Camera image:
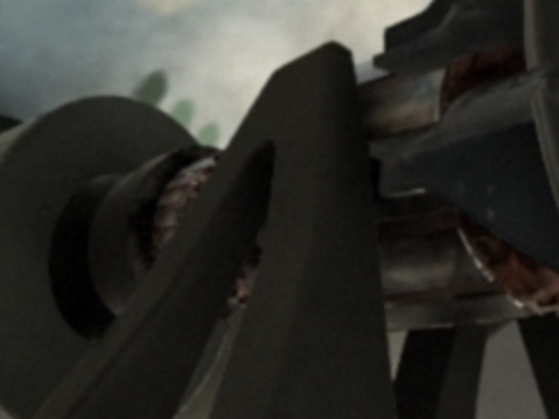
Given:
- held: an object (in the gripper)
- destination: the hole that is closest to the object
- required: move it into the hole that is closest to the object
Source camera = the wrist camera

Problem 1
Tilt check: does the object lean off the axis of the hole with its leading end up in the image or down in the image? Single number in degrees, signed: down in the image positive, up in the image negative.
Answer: -3
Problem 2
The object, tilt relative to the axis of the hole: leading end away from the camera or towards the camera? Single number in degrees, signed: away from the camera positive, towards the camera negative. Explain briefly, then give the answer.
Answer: If it were straight, the object would be seen about 38° from end-on
It's seen about 30° from end-on
Its rear end leans 38 - 30 = 8° towards the camera, so its leading end points away from the camera
So: 8
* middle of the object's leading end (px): (151, 243)
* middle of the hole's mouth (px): (118, 256)
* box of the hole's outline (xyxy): [48, 173, 181, 346]
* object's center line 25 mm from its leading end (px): (227, 226)
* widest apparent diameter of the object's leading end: 159 px
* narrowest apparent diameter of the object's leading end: 127 px
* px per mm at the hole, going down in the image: 5.7
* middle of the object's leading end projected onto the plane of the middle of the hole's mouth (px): (118, 254)
